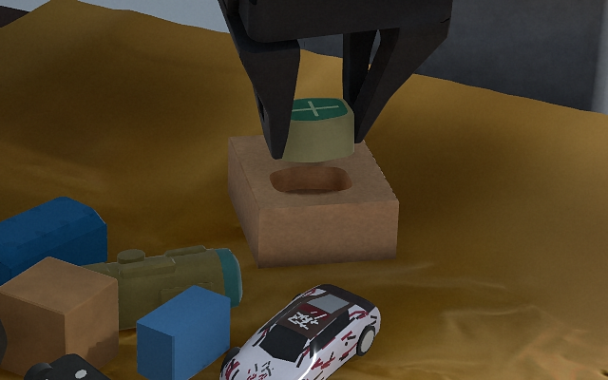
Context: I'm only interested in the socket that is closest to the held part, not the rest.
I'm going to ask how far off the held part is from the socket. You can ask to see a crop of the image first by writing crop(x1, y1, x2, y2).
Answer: crop(250, 120, 400, 270)
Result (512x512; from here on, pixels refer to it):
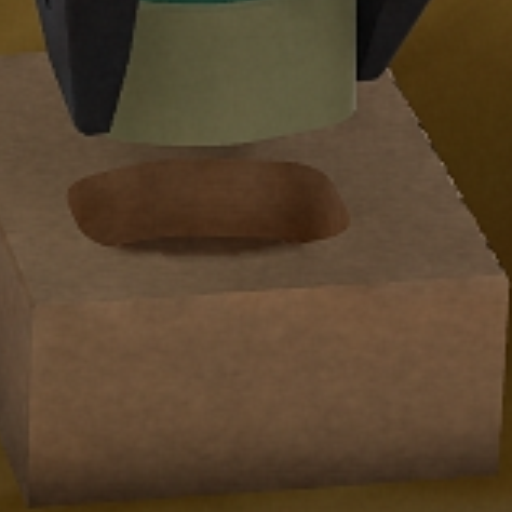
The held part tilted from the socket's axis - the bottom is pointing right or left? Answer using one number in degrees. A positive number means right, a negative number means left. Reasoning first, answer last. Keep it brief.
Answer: Bottom at x=213, y=97
10 mm back along its center line: x=213, y=15
If it were straight, that would be at x=216, y=15
The difference has a component of 3.5 px left
At about 9.11 px/mm, that's 3.5 / 9.11 = 0.4 mm
Its top leans asin(0.4 / 10) = 2° that way, so its bottom points right
=> 2
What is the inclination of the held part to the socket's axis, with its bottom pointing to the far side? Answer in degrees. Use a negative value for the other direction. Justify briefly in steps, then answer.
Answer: If it were straight, the held part would be seen about 65° from end-on
It's seen about 65° from end-on
Its top leans 65 - 65 = 0°
=> 0
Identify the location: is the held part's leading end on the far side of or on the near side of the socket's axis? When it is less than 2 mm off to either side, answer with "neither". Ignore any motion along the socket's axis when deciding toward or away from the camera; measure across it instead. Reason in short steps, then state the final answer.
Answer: Bottom at x=213, y=97, socket at x=207, y=206
Gap along the axis ≈ 15.1 mm
Pushed straight in, it lands at x=209, y=220
Its miss has a component of 14.7 px to the near side
Scale that way ≈ 3.89 px/mm
Offset = 14.7 / 3.89 = 3.8 mm
=> near side
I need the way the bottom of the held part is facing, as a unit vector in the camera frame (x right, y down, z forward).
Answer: [0.01, 0.90, 0.44]
